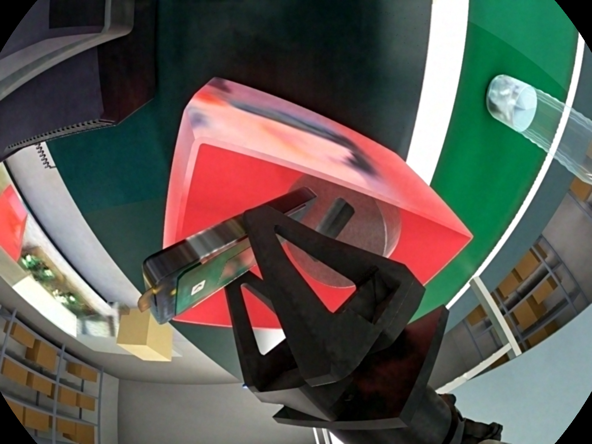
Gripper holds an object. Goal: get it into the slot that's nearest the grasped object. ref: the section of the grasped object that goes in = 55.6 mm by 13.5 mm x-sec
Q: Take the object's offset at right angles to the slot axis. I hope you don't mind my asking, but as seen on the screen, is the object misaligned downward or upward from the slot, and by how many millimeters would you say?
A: Upward, 19.2 mm
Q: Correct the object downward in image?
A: Yes
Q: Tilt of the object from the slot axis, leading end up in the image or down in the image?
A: up
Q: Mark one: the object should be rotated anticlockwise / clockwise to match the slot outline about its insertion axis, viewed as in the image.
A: anticlockwise
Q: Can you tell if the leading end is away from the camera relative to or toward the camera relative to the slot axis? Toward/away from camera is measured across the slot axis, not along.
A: away
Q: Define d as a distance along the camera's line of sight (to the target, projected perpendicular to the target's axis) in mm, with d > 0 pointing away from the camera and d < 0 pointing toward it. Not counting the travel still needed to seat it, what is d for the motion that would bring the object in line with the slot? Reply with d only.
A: -6.6
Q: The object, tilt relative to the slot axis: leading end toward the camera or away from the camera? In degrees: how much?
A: away, 1 deg
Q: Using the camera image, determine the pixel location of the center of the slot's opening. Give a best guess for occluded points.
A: (326, 231)
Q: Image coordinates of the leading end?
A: (295, 216)
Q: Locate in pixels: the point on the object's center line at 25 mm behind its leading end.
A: (273, 229)
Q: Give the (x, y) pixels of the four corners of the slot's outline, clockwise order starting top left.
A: (338, 194), (356, 210), (316, 263), (302, 249)
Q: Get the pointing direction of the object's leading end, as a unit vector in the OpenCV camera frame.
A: [0.57, -0.34, 0.75]
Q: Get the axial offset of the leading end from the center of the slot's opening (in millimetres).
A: 18.9 mm
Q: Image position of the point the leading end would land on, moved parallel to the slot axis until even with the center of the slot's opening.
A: (310, 211)
